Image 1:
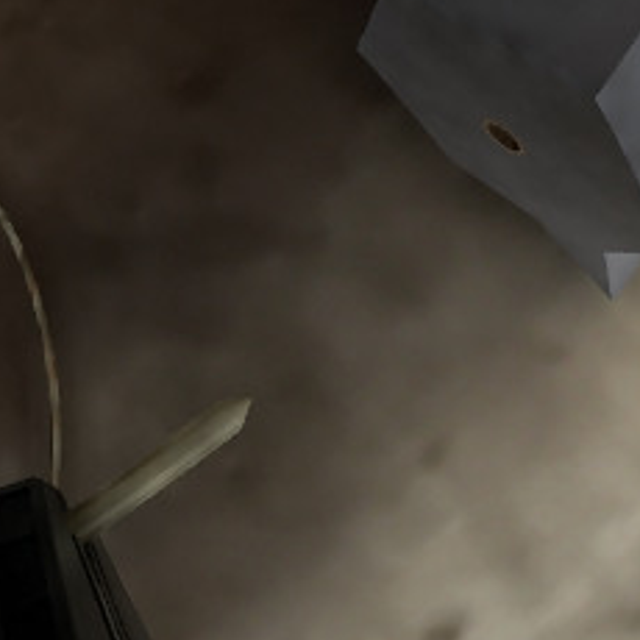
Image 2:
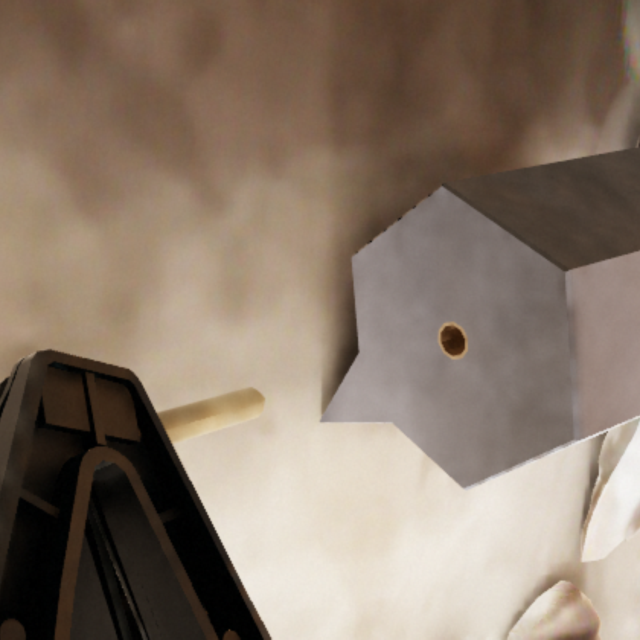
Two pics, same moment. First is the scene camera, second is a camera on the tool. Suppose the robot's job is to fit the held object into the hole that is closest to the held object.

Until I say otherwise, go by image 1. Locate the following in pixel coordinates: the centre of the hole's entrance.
x=503, y=137

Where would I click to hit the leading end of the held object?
x=252, y=397

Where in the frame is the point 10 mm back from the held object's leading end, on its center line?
x=176, y=454

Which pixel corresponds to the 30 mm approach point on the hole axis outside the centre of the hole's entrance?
x=331, y=346

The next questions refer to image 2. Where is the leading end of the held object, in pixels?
x=265, y=398

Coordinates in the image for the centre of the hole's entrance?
x=452, y=340

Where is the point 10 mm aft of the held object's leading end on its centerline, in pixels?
x=215, y=413

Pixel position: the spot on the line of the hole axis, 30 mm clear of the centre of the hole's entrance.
x=301, y=386

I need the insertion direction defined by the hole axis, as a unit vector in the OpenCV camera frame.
[0.81, -0.17, 0.56]

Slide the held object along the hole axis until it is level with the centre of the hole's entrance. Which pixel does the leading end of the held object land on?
x=473, y=335

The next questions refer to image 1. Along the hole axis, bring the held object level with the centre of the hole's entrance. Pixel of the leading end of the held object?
x=491, y=115

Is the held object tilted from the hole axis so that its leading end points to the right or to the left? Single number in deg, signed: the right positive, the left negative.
10

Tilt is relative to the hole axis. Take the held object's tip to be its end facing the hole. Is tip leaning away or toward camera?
away

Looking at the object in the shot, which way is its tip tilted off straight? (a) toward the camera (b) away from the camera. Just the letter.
b

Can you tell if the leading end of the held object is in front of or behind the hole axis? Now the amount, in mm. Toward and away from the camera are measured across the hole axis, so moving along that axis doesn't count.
in front, 3.1 mm

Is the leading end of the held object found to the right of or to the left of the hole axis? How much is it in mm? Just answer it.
left, 2.6 mm

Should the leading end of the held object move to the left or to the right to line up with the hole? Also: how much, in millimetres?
right, 2.6 mm
